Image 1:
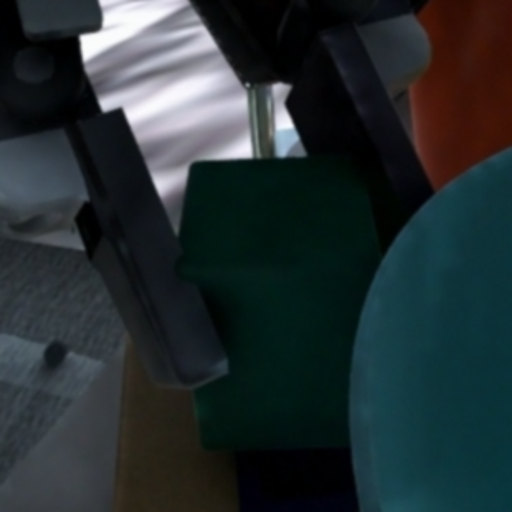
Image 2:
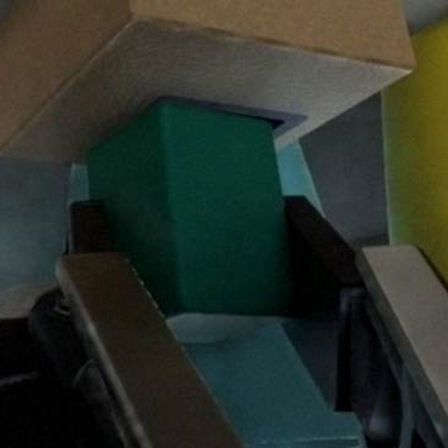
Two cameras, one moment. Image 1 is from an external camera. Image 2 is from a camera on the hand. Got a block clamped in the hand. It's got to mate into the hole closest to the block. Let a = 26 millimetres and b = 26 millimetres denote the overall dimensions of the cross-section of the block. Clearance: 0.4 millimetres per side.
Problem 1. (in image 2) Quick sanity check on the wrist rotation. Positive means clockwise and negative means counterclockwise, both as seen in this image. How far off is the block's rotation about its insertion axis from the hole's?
6°
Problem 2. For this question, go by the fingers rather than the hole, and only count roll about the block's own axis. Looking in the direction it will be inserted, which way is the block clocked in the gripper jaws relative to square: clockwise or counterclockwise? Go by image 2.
Clockwise
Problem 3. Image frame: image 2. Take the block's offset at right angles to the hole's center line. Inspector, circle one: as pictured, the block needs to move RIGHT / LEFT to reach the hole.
Right
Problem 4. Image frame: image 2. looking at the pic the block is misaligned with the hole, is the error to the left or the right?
to the left
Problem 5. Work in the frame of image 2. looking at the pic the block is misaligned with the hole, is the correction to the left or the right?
to the right
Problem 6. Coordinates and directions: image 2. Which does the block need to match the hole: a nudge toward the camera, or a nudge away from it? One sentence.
It needs a nudge away from the camera.
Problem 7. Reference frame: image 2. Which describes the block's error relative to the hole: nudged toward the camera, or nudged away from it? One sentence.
It's nudged toward the camera.
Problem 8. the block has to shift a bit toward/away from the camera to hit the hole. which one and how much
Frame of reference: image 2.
away, 8.8 mm
